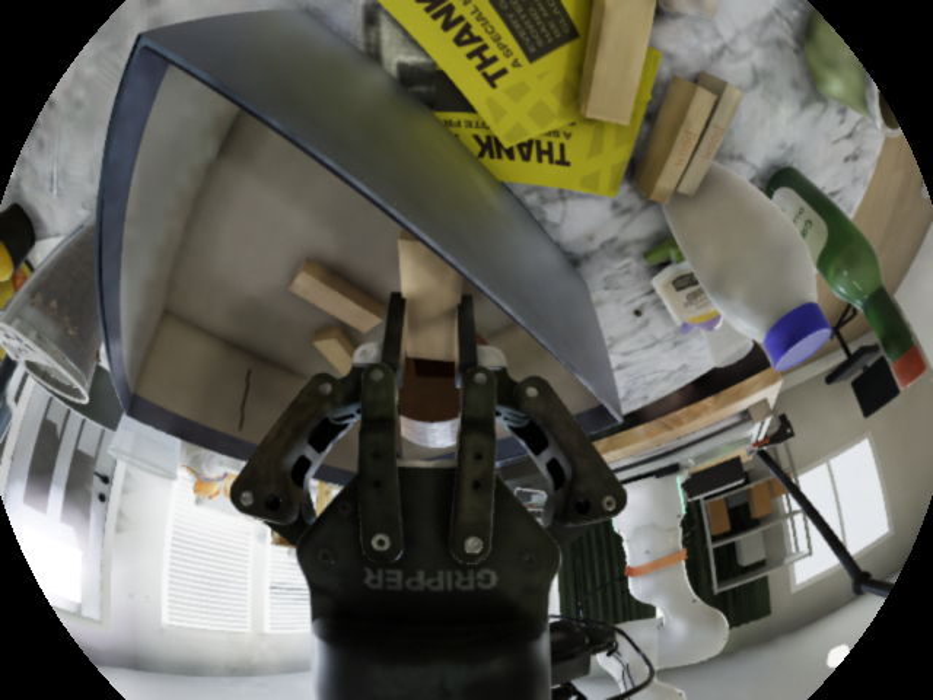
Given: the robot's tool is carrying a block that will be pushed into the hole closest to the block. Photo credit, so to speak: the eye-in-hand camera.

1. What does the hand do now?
Tilt the block's rear end 4° to the left, pivoting on its leading end. Shift the block 0.0032 m nearer to the camera. Then slide it straight in.
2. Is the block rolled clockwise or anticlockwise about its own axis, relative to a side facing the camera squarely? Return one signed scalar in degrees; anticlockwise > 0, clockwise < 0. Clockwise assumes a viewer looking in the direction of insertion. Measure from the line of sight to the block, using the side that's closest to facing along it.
-6
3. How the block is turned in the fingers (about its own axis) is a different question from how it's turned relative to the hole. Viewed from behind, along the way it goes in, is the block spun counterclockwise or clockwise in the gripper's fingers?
clockwise
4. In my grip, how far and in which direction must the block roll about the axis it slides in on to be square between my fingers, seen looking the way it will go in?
5° counterclockwise
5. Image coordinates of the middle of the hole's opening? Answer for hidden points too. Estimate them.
[433, 364]
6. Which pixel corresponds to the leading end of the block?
[431, 348]
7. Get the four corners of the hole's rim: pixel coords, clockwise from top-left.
[411, 352], [457, 353], [456, 378], [408, 376]
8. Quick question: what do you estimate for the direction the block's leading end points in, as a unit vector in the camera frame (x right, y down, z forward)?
[-0.09, 0.58, 0.81]
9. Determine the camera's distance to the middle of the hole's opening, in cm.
19.1 cm
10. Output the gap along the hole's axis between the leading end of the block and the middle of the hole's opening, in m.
0.0114 m
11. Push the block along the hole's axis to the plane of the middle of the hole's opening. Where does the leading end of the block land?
[433, 360]
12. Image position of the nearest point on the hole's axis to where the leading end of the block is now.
[432, 353]
